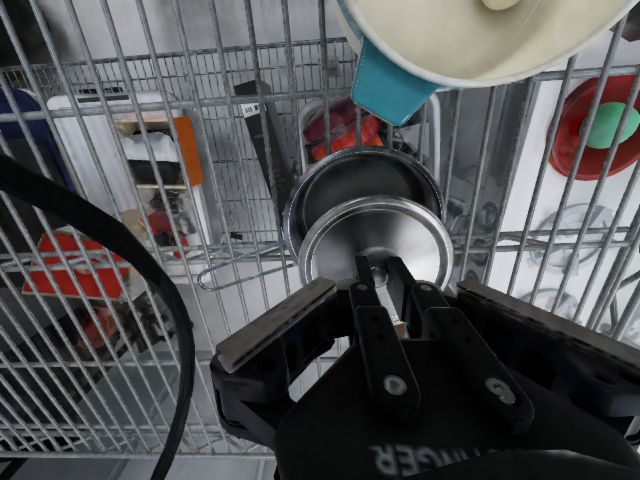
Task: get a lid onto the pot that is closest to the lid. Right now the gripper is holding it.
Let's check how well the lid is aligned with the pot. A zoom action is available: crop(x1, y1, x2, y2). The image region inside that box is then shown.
crop(190, 30, 540, 380)
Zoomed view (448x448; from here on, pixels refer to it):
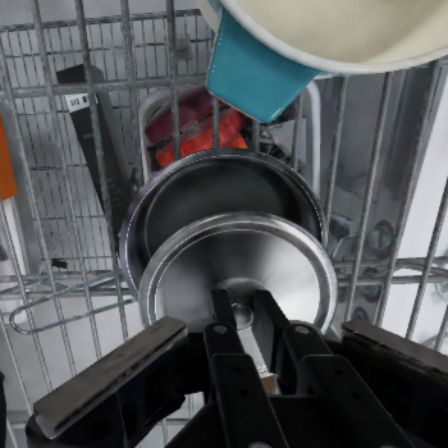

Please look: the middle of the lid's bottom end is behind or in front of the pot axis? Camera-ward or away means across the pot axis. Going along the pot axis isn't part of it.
behind

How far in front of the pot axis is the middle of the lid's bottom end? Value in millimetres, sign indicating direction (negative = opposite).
-27.4

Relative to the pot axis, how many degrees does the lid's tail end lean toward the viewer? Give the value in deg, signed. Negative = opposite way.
-0.6

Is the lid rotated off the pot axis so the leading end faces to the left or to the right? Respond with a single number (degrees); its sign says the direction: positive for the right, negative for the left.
0.7
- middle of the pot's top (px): (222, 256)
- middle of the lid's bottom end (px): (235, 305)
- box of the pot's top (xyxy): [120, 147, 328, 340]
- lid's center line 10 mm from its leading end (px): (238, 316)
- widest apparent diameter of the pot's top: 210 px
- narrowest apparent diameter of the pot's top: 191 px
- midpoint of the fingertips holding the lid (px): (237, 308)
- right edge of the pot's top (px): (329, 225)
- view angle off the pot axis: 23.5°
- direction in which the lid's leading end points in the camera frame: [0.05, -0.43, 0.90]
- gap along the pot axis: 2.0 mm
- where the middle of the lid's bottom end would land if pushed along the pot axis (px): (235, 303)
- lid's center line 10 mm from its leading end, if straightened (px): (239, 316)
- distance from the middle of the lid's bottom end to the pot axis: 27.4 mm
